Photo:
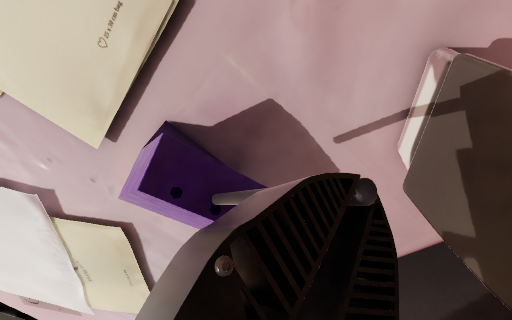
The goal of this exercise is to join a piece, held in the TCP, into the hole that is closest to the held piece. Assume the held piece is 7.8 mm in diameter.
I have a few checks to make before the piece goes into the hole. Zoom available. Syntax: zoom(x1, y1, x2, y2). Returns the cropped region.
zoom(140, 160, 240, 260)
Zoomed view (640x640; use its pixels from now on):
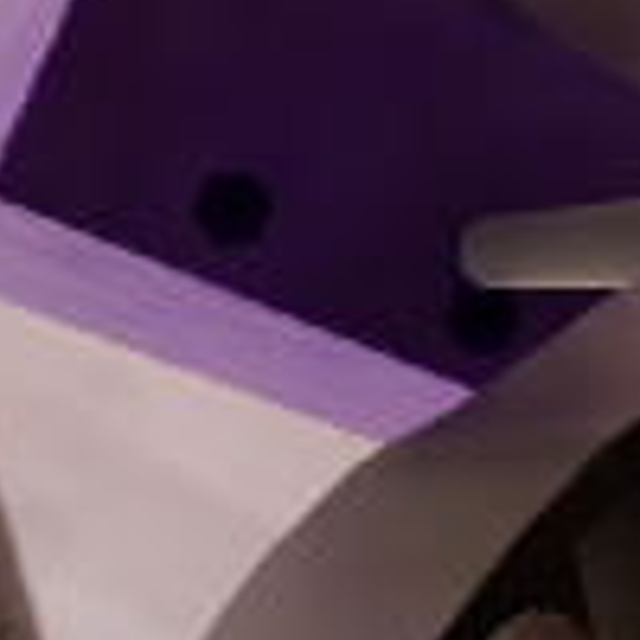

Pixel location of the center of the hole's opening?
[483, 315]

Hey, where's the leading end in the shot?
[491, 251]

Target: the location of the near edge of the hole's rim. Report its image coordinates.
[448, 322]

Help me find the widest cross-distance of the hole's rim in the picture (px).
82

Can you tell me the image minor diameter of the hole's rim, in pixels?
70

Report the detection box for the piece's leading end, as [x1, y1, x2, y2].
[457, 216, 525, 287]

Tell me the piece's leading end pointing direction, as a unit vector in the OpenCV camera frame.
[-0.42, 0.14, 0.90]

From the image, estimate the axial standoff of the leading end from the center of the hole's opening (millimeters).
12.8

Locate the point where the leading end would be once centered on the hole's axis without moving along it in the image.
[539, 308]

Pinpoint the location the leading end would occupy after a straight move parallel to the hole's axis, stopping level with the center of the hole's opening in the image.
[438, 262]

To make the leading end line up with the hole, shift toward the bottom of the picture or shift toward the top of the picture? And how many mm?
7.0 mm down

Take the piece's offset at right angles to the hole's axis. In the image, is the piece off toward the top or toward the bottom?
Top

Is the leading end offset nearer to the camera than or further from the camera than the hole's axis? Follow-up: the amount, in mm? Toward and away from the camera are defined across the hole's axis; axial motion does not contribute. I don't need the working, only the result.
5.0 mm nearer

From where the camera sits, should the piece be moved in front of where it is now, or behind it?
behind

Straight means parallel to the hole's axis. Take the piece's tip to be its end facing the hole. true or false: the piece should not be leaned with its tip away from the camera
true

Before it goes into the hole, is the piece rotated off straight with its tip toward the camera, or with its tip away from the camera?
It's rotated with its tip away from the camera.

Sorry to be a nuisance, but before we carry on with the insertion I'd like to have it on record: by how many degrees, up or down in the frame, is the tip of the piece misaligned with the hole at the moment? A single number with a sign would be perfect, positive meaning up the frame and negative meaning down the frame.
+3°

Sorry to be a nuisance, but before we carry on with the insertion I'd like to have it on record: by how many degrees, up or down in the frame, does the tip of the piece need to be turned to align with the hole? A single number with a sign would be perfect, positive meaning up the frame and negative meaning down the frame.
-3°
